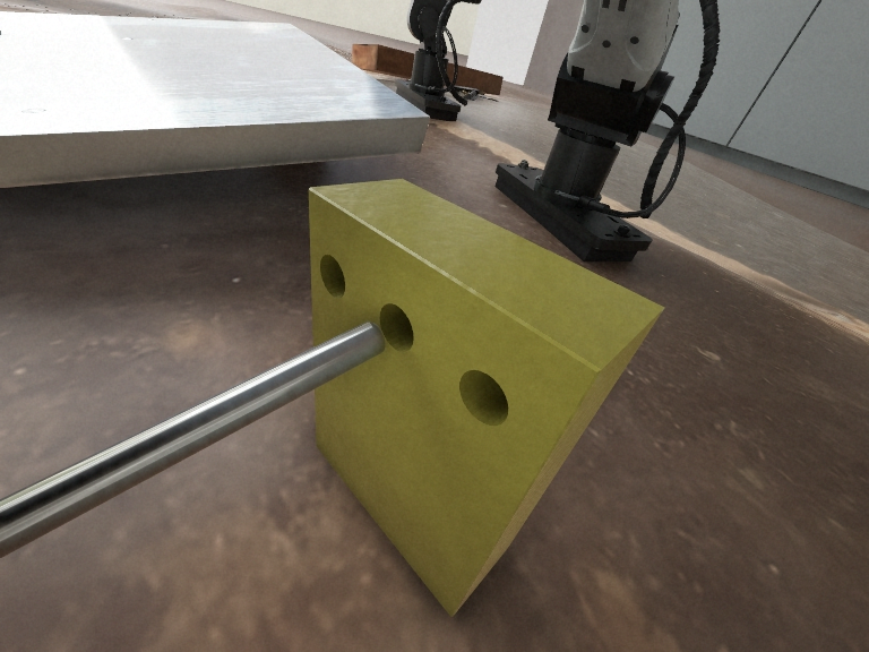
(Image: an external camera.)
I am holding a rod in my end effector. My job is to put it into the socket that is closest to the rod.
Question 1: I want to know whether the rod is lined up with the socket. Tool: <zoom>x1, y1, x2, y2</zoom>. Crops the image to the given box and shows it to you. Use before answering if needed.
<zoom>220, 240, 430, 450</zoom>
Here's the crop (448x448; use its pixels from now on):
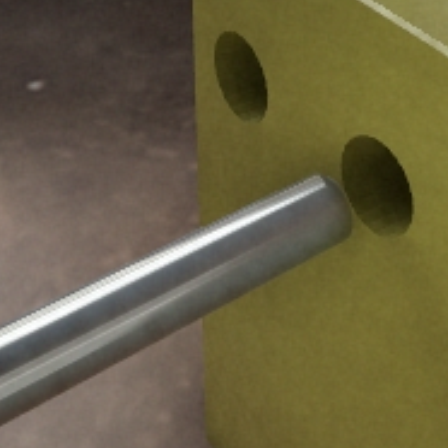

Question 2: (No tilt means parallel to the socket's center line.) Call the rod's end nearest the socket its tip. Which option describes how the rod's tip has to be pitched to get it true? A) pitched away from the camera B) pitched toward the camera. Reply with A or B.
A

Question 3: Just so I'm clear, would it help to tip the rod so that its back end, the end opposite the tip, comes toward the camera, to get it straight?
Yes

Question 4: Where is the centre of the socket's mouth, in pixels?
[375, 187]

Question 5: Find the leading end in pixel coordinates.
[340, 201]

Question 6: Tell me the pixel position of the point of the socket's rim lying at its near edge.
[405, 174]

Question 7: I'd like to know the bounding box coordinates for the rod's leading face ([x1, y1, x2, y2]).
[320, 168, 360, 234]

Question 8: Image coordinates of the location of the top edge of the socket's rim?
[353, 136]

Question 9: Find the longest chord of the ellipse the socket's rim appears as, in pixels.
110 px

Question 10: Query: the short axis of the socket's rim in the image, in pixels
62 px

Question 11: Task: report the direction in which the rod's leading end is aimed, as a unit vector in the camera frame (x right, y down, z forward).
[0.79, -0.43, 0.45]

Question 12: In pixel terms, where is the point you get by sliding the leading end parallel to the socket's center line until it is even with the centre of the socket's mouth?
[376, 186]
